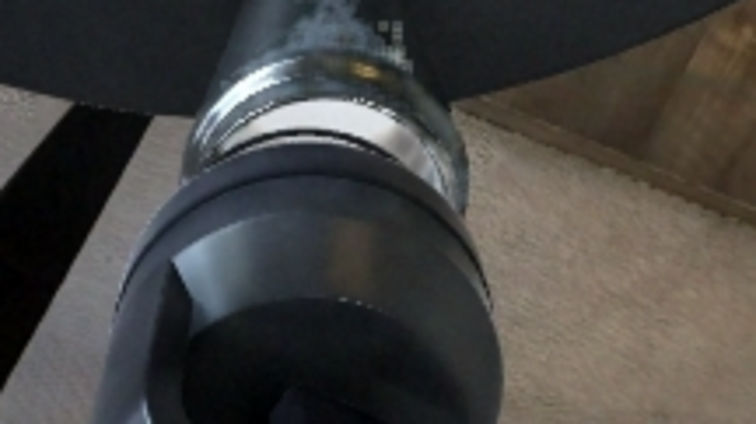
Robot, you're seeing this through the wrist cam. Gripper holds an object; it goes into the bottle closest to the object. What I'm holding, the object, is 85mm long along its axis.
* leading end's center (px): [303, 256]
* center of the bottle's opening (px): [325, 221]
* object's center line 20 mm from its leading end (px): [304, 308]
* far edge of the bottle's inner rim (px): [321, 334]
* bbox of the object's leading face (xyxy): [163, 125, 442, 377]
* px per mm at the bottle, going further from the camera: 3.3
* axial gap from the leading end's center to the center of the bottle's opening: 2.34 cm
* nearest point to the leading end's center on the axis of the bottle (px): [324, 271]
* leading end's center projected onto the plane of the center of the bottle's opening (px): [306, 207]
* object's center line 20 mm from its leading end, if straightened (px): [301, 308]
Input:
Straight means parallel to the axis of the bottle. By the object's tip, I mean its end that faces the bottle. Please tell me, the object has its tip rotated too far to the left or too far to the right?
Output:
Too far to the left.
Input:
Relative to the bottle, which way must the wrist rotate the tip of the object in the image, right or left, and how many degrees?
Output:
Right, 2 degrees
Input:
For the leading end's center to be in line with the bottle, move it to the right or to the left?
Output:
right
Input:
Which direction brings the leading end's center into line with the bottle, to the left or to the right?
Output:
right
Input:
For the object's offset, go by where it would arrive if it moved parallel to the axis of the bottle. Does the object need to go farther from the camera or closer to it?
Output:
Farther from the camera, by 4.0 mm.
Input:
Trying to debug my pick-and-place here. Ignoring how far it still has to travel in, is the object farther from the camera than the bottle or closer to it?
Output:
Closer
